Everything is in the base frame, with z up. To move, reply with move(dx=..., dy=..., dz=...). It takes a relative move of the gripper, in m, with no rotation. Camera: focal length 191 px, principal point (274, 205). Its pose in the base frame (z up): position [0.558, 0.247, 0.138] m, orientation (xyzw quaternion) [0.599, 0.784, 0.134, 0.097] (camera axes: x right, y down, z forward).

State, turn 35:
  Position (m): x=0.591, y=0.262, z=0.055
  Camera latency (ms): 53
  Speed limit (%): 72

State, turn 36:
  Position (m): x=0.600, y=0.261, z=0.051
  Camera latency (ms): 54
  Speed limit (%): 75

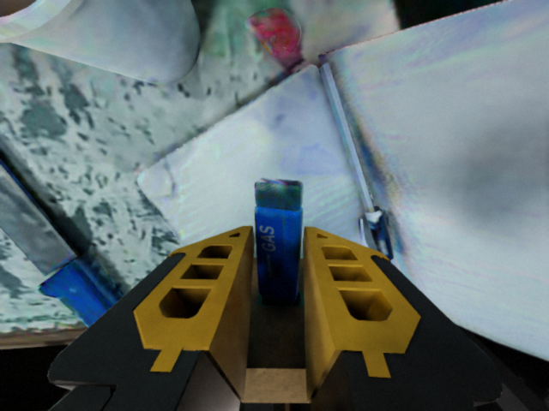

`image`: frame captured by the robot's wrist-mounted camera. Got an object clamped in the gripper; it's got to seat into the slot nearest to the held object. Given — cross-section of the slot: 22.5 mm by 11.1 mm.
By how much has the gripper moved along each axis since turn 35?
x=0.009, y=-0.001, z=-0.004
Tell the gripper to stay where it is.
move(dx=0.000, dy=0.000, dz=0.000)
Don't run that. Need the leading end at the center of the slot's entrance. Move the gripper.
move(dx=0.001, dy=0.002, dz=0.000)
